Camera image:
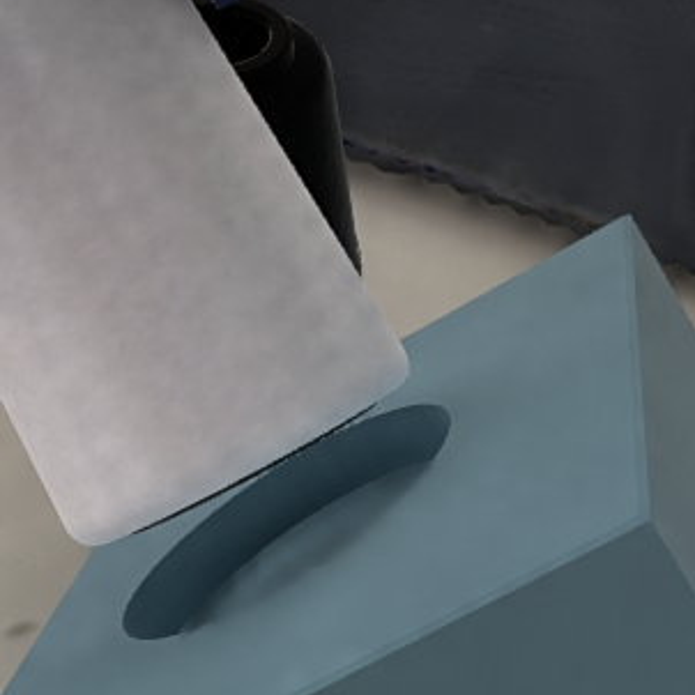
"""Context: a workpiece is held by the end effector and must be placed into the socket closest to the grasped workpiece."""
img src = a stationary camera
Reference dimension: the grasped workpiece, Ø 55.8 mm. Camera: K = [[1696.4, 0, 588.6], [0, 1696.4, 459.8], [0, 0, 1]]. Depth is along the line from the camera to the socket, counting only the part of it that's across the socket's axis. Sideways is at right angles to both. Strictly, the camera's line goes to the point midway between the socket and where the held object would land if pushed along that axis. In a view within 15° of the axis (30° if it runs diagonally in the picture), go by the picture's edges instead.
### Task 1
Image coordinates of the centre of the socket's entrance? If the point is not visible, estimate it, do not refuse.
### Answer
[286, 515]
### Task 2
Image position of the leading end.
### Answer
[254, 467]
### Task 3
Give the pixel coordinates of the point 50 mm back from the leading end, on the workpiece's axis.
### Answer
[86, 164]
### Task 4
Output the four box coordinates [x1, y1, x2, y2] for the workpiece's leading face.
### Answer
[92, 383, 412, 554]
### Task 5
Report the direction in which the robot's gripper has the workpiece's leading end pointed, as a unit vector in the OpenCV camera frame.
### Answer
[0.46, 0.88, 0.15]
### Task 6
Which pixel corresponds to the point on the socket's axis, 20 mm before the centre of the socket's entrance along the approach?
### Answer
[211, 407]
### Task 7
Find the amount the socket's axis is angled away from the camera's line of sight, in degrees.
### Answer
75 degrees
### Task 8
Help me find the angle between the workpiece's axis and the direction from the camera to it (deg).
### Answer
87 degrees
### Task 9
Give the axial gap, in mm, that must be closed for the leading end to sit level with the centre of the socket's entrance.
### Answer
9.1 mm
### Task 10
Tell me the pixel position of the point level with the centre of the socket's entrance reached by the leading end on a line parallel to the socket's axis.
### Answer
[288, 515]
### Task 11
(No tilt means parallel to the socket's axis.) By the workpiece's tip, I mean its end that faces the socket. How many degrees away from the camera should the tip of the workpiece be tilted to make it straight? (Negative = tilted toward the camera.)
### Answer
10°
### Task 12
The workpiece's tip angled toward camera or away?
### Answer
toward
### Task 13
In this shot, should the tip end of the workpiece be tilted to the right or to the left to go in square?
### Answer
It should be tilted to the right.
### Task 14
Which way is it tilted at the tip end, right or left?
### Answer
left
